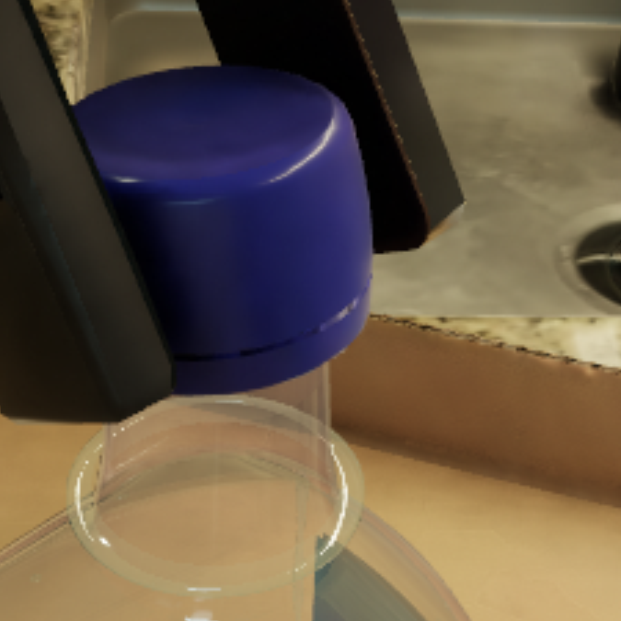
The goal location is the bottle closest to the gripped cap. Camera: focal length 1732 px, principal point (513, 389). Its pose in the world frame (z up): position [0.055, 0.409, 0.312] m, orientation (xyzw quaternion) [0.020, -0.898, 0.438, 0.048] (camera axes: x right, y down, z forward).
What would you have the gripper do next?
Swing the gripped cap's upper end 6° to the right and 6° nearer to the camera, pivoting on its bottom. Then push it straight on.

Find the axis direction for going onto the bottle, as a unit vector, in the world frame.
[0.00, 0.00, -1.00]

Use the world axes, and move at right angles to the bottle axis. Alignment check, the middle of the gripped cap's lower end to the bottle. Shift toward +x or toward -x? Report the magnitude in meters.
+x, 0.0006 m

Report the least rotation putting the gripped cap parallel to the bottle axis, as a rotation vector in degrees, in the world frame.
[-5, -7, 0]
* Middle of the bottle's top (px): (217, 352)
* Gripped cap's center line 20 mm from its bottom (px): (199, 135)
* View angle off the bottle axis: 53°
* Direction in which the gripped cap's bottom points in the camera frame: [0.02, 0.84, 0.55]
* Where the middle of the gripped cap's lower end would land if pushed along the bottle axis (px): (223, 355)
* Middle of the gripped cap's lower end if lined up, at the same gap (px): (217, 315)
